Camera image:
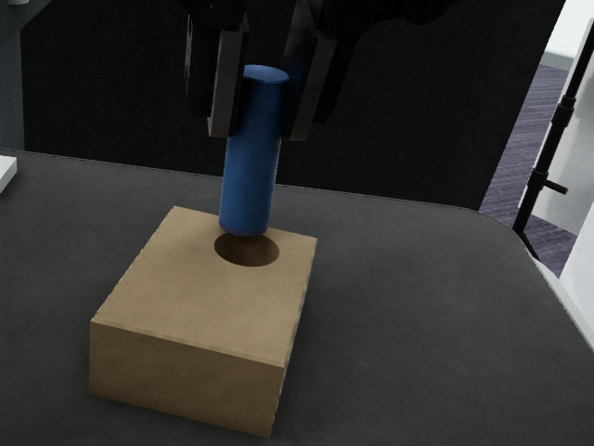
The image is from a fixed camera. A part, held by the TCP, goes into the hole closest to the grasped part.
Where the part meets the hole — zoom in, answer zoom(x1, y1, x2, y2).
zoom(110, 0, 400, 290)
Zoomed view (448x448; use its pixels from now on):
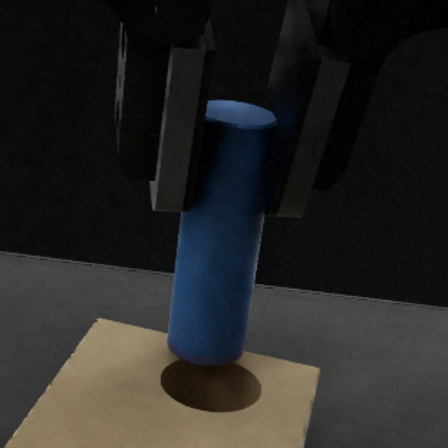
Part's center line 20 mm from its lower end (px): (216, 260)

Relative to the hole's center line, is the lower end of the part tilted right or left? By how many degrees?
1° right
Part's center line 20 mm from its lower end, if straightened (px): (218, 261)
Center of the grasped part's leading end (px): (205, 347)
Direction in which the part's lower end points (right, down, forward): [-0.15, 0.87, 0.46]
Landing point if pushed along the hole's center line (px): (204, 351)

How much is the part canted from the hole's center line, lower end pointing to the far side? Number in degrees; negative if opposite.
-1

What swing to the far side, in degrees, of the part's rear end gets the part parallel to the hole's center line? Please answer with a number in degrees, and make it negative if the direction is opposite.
-1
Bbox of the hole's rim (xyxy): [160, 357, 261, 412]
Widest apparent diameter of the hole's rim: 102 px
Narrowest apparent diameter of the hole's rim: 54 px
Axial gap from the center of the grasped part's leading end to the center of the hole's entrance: 0.0009 m

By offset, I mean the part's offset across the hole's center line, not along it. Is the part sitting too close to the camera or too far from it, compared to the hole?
Too far

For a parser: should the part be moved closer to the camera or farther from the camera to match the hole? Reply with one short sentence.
It should be moved closer to the camera.
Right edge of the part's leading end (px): (243, 353)
